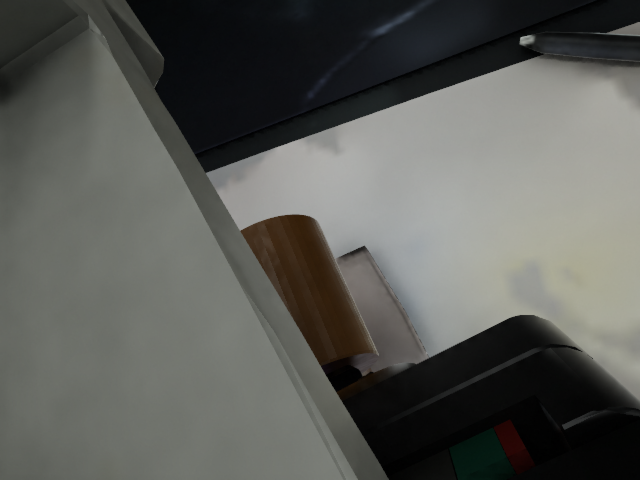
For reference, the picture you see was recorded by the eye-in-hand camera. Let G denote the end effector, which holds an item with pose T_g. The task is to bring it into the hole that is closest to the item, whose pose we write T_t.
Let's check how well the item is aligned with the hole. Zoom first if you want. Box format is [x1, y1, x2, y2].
[240, 290, 410, 460]
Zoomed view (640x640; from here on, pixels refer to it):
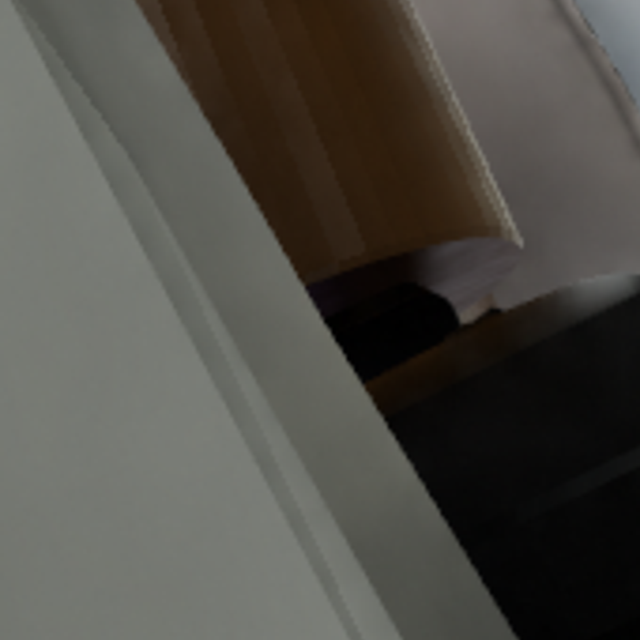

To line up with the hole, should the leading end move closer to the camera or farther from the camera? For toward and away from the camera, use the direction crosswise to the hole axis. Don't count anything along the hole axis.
farther

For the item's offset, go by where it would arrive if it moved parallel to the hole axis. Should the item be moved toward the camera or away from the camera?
away from the camera

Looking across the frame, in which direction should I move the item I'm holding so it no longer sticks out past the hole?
To the left.

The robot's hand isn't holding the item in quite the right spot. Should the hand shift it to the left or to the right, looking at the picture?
It should shift it to the left.

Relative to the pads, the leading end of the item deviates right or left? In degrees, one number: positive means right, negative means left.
0

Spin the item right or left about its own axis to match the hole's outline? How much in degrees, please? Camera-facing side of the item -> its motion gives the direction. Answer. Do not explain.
9° left

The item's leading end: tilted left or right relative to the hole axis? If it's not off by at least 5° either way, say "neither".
neither
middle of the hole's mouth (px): (306, 344)
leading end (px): (357, 325)
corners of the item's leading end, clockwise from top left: (266, 362), (441, 280), (445, 289), (275, 369)
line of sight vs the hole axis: 78°
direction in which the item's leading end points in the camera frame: [-0.40, -0.84, 0.38]

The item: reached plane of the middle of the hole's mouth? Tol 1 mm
yes
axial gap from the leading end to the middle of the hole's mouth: 0.6 mm
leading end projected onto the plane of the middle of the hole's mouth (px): (353, 317)
